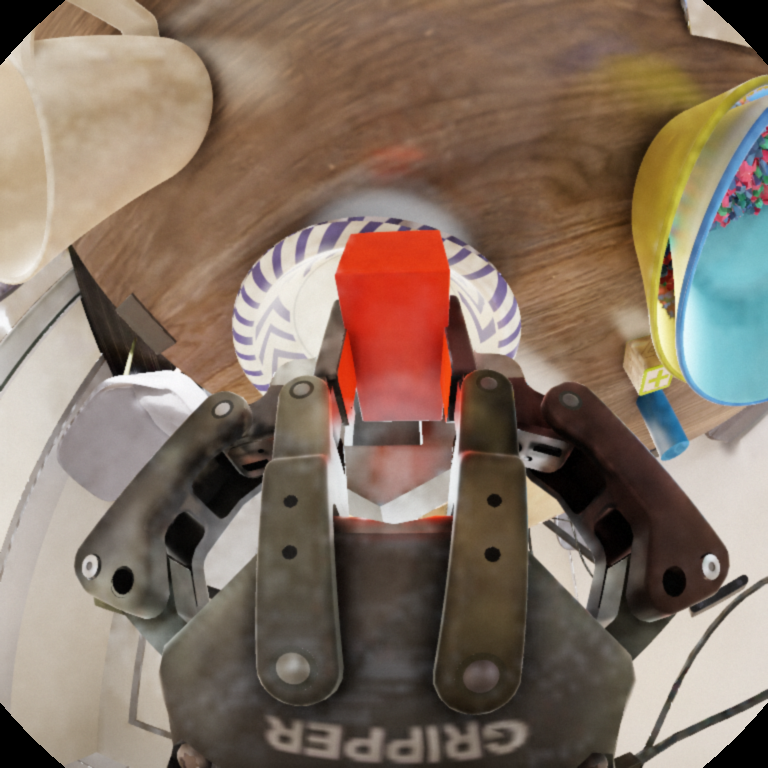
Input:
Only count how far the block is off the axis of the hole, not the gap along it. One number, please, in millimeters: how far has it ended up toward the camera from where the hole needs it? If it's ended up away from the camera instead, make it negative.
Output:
-3.7 mm
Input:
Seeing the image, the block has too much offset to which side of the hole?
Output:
The right
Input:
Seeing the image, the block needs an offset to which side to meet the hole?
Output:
The left
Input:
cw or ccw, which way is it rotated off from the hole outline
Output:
cw
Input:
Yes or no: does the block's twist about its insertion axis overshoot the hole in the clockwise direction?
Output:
Yes
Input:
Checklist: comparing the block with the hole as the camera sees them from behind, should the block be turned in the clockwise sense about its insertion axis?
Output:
No
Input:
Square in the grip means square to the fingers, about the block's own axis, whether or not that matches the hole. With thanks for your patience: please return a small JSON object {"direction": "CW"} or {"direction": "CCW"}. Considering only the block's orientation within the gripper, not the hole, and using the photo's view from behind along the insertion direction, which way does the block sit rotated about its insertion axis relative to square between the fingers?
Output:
{"direction": "CW"}
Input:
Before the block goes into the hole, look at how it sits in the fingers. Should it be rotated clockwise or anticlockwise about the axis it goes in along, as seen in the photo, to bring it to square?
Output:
It should be rotated anticlockwise.
